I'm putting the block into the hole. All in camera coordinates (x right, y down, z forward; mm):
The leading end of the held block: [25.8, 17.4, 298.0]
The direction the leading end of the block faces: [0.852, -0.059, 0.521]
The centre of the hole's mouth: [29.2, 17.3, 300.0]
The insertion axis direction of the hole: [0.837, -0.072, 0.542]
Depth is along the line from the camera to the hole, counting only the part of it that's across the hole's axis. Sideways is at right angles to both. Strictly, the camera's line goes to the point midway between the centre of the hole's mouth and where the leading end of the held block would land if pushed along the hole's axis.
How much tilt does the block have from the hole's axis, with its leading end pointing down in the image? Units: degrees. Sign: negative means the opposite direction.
1

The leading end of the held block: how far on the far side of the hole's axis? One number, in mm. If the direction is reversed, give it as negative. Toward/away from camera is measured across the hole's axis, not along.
0

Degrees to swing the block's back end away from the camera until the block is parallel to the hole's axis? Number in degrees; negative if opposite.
-1

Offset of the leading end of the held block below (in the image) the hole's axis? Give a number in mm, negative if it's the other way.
0
